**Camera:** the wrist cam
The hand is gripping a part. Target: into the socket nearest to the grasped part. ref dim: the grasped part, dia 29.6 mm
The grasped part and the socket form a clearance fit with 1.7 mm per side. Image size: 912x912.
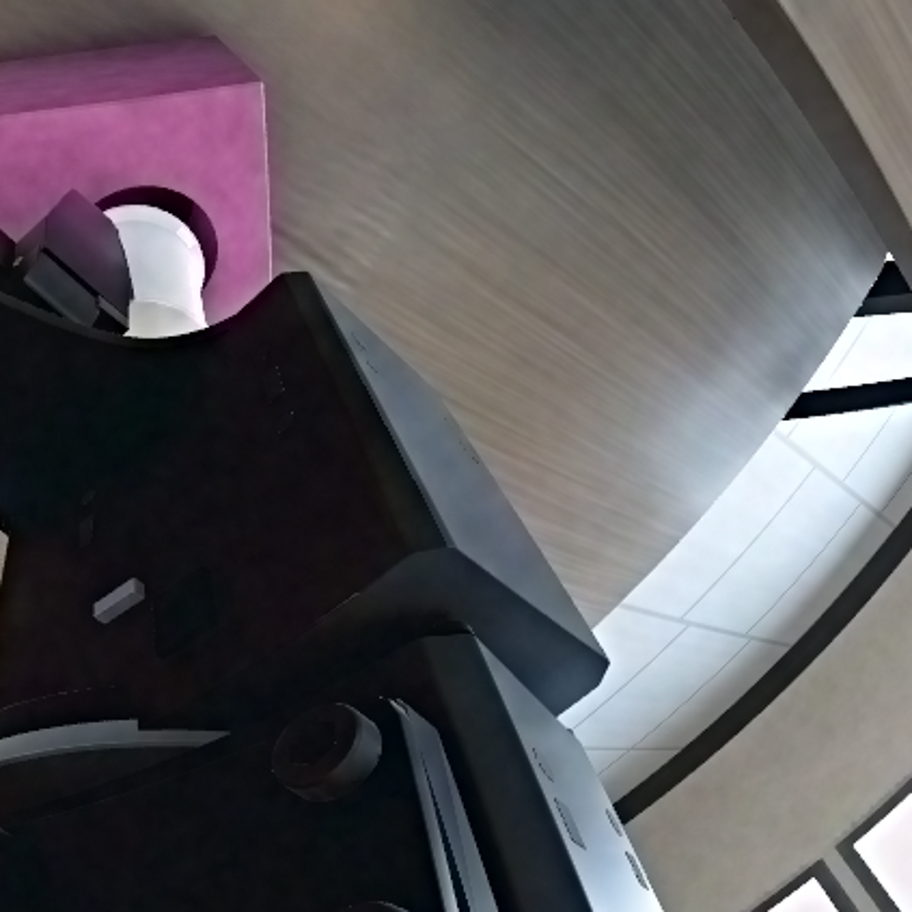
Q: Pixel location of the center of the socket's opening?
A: [142, 256]
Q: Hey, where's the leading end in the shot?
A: [134, 269]
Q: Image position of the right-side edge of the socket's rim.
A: [216, 235]
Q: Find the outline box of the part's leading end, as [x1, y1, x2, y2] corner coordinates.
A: [64, 204, 203, 331]
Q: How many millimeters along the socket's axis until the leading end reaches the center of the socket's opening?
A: 2 mm
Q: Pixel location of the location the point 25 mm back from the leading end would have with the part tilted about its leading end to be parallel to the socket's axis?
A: [150, 331]
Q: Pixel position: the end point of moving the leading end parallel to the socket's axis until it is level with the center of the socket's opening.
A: [132, 264]
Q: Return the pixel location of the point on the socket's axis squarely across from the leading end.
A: [143, 261]
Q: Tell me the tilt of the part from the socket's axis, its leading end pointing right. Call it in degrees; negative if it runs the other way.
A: 5
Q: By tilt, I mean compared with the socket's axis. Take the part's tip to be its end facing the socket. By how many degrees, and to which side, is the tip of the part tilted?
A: 5° to the right
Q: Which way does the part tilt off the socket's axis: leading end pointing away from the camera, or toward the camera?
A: away
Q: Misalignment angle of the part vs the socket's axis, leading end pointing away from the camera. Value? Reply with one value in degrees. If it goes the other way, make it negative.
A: 7
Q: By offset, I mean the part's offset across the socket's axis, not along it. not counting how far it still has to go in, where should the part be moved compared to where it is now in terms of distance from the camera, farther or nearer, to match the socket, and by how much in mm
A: nearer, 1 mm
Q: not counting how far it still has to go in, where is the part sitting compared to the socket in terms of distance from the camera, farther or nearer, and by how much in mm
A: farther, 1 mm
